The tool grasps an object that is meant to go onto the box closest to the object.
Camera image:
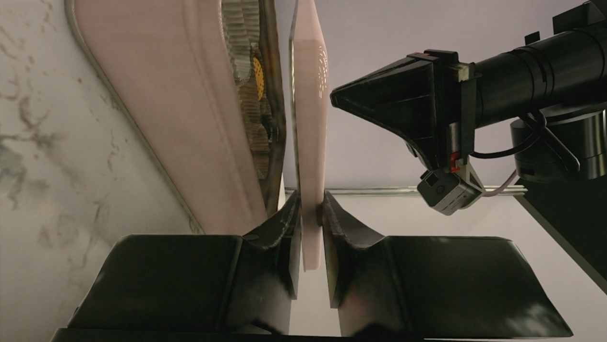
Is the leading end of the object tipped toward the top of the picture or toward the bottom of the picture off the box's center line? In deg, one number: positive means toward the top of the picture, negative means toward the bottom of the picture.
-1
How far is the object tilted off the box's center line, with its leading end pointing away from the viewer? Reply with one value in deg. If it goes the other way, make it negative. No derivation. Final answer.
-1
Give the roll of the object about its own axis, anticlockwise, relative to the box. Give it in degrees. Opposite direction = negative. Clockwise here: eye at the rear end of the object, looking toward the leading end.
1
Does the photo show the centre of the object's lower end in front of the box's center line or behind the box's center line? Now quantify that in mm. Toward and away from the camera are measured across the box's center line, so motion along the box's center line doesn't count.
Hard to tell from this view: somewhere between 22 mm in front and 0 mm. A closer look or another angle would help.
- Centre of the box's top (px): (272, 105)
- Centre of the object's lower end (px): (300, 134)
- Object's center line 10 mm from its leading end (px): (311, 134)
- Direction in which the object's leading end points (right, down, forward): [-1.00, 0.02, 0.01]
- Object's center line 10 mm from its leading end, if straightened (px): (311, 134)
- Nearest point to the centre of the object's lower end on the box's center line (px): (300, 105)
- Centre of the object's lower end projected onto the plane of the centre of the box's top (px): (271, 134)
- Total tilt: 1°
